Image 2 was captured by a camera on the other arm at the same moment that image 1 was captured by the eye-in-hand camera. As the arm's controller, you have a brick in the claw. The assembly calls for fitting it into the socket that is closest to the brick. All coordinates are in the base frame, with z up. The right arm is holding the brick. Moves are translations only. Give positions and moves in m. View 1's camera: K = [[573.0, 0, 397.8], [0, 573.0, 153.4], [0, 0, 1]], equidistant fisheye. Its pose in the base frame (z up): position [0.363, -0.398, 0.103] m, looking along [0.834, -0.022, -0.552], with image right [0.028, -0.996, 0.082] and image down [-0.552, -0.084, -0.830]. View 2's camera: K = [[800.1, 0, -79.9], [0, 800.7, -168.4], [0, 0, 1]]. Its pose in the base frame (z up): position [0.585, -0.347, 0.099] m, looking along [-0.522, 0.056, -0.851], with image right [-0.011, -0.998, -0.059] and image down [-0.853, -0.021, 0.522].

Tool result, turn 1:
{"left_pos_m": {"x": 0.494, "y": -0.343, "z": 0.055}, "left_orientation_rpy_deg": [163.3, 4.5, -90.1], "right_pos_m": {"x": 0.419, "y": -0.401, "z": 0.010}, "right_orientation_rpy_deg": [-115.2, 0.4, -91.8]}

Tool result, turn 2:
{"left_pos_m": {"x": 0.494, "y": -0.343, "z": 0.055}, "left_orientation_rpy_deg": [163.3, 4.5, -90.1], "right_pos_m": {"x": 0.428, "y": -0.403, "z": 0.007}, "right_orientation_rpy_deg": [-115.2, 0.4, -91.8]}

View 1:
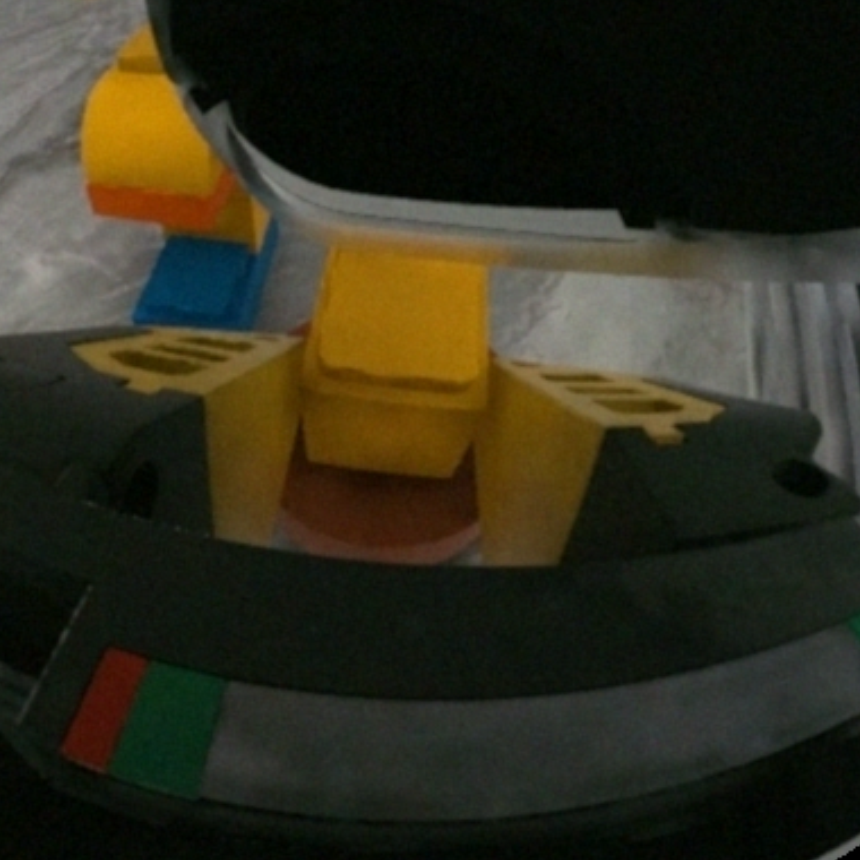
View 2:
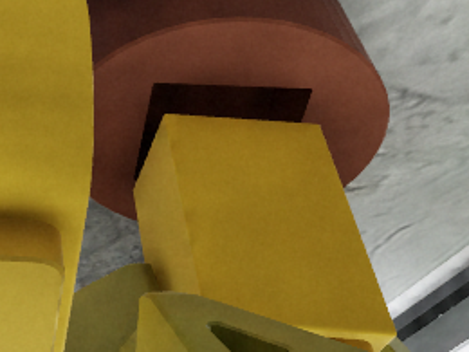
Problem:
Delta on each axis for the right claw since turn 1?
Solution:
{"x": 0.009, "y": -0.002, "z": -0.003}

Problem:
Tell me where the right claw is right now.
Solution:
{"x": 0.428, "y": -0.403, "z": 0.007}
